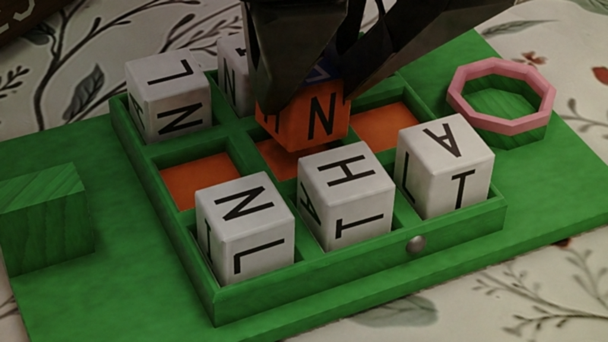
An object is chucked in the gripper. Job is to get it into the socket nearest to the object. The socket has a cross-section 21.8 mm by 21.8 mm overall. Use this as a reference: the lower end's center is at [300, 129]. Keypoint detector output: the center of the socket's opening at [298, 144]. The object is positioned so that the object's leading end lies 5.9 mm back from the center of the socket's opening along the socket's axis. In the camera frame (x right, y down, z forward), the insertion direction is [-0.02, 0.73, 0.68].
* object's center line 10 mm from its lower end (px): [303, 99]
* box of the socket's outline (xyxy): [246, 110, 353, 181]
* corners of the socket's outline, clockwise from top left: [246, 130], [318, 110], [353, 158], [278, 181]
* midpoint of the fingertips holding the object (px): [299, 90]
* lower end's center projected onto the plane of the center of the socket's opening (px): [300, 145]
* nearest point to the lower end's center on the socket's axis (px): [299, 129]
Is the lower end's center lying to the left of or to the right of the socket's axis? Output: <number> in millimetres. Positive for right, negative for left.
0.4
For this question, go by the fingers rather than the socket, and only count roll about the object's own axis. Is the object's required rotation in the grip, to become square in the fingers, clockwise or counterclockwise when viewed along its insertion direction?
Clockwise
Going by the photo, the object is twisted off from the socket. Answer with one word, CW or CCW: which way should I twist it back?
CW
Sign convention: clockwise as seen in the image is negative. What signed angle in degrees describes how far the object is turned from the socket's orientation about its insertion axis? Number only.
5.9
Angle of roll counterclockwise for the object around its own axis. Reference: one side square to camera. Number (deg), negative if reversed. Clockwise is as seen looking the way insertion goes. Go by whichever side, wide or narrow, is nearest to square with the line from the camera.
33.5
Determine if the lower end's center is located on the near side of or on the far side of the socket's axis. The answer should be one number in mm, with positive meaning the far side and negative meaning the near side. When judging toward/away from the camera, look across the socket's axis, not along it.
-0.2
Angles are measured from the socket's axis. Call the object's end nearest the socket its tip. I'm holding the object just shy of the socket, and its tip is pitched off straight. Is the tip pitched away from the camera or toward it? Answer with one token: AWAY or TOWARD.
TOWARD
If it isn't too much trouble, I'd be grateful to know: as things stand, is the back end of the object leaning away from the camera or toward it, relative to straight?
Away
